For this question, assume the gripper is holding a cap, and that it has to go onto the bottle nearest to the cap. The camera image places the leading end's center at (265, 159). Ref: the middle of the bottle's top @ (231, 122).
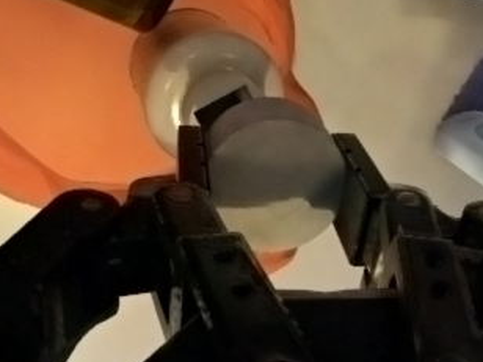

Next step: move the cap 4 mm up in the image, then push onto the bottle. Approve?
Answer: No. That move goes the wrong way. Tilt the cap's back end 9.9° right and 3.1° up in the image, pivoting on its leading end. Shift the cap 4 mm down in the image. Then guide it straight on.

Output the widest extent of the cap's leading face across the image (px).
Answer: 132 px

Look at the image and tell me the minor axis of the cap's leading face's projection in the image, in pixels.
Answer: 117 px

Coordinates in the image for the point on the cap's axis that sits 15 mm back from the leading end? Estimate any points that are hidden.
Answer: (273, 183)

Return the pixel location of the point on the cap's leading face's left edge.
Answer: (199, 158)

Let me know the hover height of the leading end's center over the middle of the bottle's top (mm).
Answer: 43 mm

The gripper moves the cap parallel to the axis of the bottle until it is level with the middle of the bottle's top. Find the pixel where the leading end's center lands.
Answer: (228, 112)

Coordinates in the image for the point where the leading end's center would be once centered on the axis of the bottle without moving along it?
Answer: (269, 171)

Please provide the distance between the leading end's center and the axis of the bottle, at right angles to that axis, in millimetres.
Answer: 4 mm
